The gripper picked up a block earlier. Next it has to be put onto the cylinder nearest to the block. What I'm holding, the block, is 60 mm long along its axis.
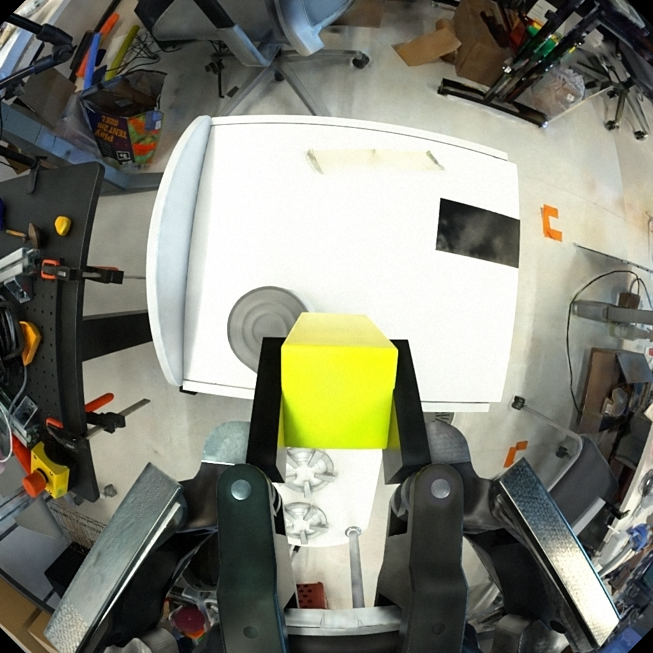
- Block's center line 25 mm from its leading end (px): (334, 362)
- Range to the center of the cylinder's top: 14.9 cm
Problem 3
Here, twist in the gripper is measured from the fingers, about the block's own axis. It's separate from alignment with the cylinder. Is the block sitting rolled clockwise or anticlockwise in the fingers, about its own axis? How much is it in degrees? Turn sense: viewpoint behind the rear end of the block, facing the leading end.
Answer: Clockwise, 1 degree
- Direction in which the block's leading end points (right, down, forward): [0.00, -0.18, 0.98]
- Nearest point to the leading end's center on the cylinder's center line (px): (263, 335)
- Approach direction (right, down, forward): [-0.01, -0.10, 0.99]
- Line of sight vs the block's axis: 14 degrees
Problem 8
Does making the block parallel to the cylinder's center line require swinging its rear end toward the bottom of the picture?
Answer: No
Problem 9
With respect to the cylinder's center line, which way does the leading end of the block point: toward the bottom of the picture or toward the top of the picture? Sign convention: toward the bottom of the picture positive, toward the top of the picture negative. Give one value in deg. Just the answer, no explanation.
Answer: -5
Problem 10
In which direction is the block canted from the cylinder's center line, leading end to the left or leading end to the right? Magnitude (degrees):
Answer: 0 degrees
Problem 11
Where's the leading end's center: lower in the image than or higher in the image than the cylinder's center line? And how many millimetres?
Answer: Lower, 4.5 mm
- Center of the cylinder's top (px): (267, 332)
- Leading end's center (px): (333, 345)
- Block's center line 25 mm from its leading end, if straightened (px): (335, 357)
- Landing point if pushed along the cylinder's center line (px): (332, 342)
